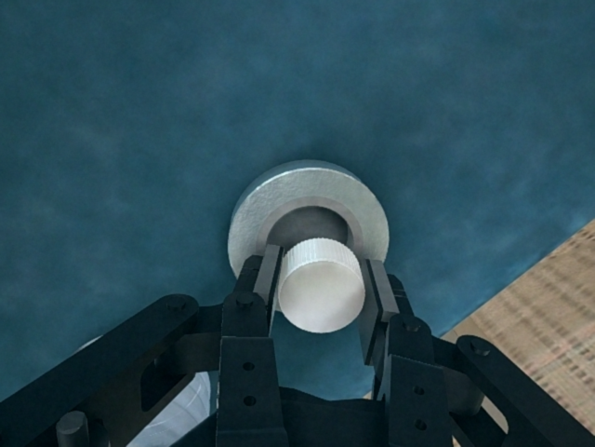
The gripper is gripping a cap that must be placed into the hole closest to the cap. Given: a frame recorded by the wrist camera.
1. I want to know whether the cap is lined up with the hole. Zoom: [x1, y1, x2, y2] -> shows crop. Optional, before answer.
[220, 220, 410, 410]
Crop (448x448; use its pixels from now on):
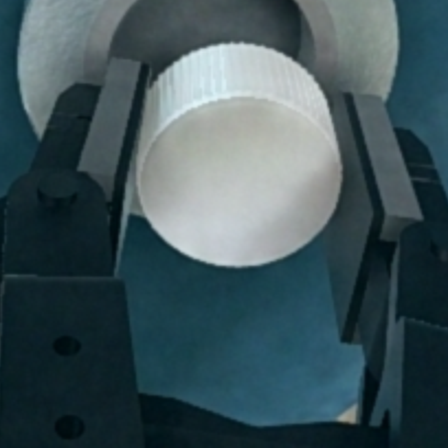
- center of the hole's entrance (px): (212, 65)
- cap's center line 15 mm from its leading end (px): (239, 177)
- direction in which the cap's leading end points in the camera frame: [0.00, -0.38, 0.93]
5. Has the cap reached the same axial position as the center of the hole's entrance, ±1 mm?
no
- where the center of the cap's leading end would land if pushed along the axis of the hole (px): (228, 112)
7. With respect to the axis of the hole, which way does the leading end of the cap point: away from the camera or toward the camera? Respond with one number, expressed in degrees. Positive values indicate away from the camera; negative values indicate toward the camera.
1.9
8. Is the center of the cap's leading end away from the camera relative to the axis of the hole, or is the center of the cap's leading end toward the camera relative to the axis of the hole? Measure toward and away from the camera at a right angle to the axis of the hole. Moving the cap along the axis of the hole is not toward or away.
away
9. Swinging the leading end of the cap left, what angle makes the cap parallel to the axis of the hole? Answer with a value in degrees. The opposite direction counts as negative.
5.6
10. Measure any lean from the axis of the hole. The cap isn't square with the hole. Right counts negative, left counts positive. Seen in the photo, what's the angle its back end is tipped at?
5.6°
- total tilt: 6.0°
